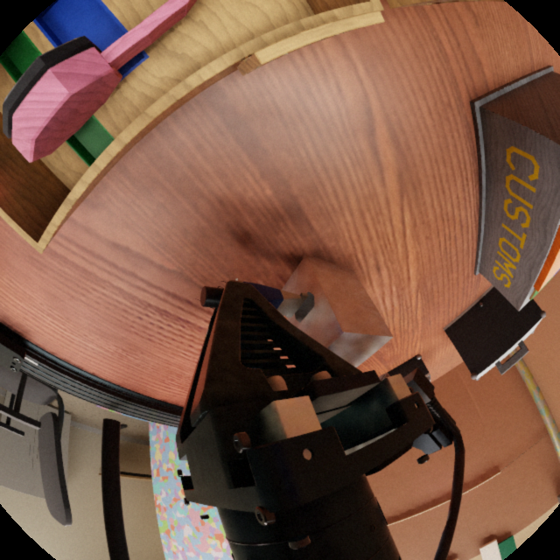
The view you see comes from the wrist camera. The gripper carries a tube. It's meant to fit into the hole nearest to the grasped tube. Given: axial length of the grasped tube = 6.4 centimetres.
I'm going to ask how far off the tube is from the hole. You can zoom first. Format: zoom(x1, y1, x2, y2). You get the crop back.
zoom(170, 220, 330, 380)
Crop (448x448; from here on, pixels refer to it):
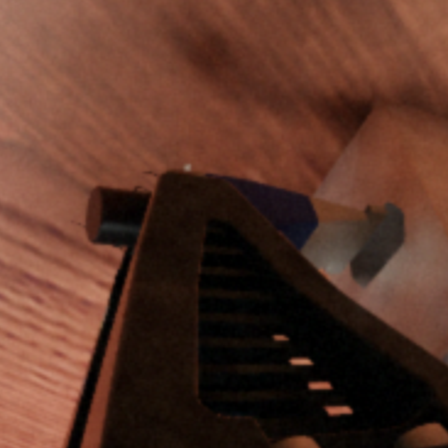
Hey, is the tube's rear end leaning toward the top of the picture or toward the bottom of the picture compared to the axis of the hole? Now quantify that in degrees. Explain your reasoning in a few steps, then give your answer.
Leading end at (362, 241)
50 mm back along its center line: (161, 221)
If it were straight, that would be at (159, 200)
The difference has a component of 20.1 px toward the bottom of the picture
At about 5.04 px/mm, that's 20.1 / 5.04 = 4.0 mm
Its rear end leans asin(4.0 / 50) = 5° that way, so its leading end points toward the top of the picture
Answer: 5° down
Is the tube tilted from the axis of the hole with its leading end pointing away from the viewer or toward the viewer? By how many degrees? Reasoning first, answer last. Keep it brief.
If it were straight, the tube would be seen about 55° from end-on
It's seen about 52° from end-on
Its rear end leans 55 - 52 = 3° toward the viewer, so its leading end points away from the viewer
Answer: 3° away
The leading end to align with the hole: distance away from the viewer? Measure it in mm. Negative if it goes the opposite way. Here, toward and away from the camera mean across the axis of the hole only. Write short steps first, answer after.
Leading end at (362, 241), hole at (376, 245)
Gap along the axis ≈ 4.3 mm
Pushed straight in, it lands at (377, 244)
Its miss has a component of 0.6 px toward the viewer
Scale that way ≈ 2.46 px/mm
Offset = 0.6 / 2.46 = 0.2 mm
Answer: 0.2
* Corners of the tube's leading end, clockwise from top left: (385, 205), (389, 213), (341, 274), (337, 266)
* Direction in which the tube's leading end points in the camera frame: [0.83, 0.13, 0.55]
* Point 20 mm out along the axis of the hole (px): (304, 231)
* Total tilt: 6°
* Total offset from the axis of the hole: 0.4 mm
